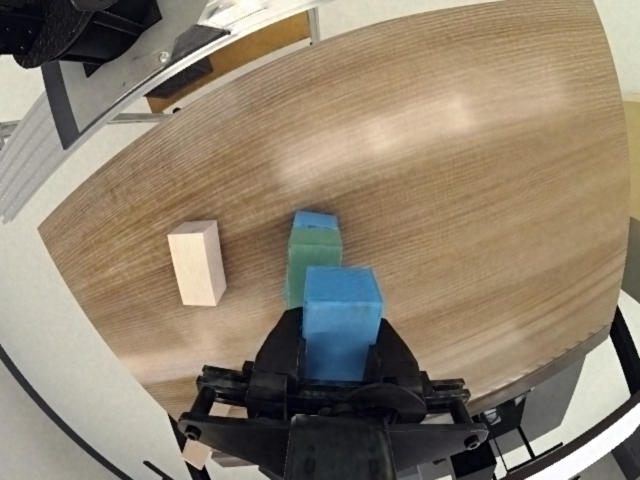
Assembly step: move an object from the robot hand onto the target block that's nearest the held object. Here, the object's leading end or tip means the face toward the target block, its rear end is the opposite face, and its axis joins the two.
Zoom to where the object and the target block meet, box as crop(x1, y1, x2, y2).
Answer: crop(230, 200, 420, 390)
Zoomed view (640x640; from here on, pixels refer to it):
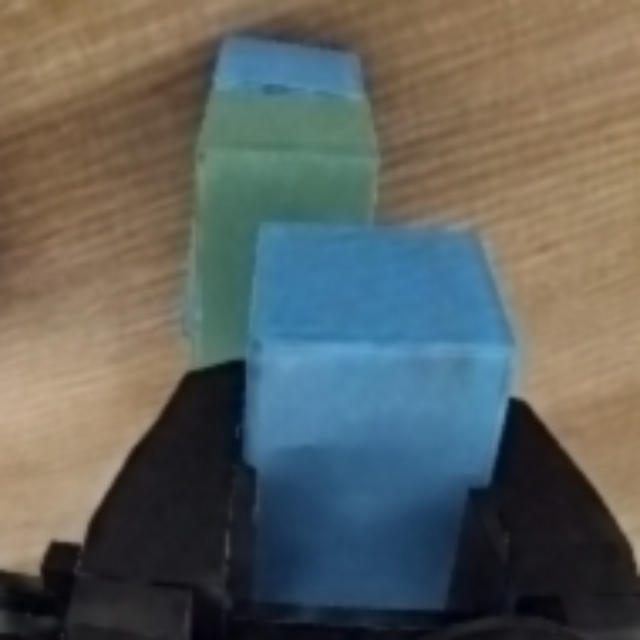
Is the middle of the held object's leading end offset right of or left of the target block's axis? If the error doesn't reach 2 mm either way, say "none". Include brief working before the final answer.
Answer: Leading end at [350, 410], target block at [276, 317]
Gap along the axis ≈ 29.5 mm
Pushed straight on, it lands at [347, 306]
Its miss has a component of 70.1 px right
Scale that way ≈ 5.79 px/mm
Offset = 70.1 / 5.79 = 12.1 mm
Answer: right
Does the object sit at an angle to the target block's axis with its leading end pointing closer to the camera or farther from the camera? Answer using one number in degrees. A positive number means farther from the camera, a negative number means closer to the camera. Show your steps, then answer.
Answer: If it were straight, the object would be seen about 37° from end-on
It's seen about 37° from end-on
Its rear end leans 37 - 37 = 0°
Answer: 0
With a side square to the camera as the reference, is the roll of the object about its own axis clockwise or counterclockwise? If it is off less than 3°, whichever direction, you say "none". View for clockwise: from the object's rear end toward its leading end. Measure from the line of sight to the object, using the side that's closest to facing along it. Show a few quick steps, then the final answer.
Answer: Across its leading end, its midline runs from [250, 403] to [449, 415]
Square to the camera, that would run from [250, 412] to [450, 406]
So it's rolled about 6° clockwise
Answer: clockwise
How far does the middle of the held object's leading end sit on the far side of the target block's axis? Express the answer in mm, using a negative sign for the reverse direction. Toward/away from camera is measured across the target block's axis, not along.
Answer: -2.6
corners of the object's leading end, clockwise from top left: [260, 214], [481, 229], [421, 560], [243, 550]
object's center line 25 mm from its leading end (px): [353, 527]
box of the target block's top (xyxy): [188, 146, 382, 458]
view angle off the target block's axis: 32°
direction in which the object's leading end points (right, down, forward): [0.03, -0.36, 0.93]
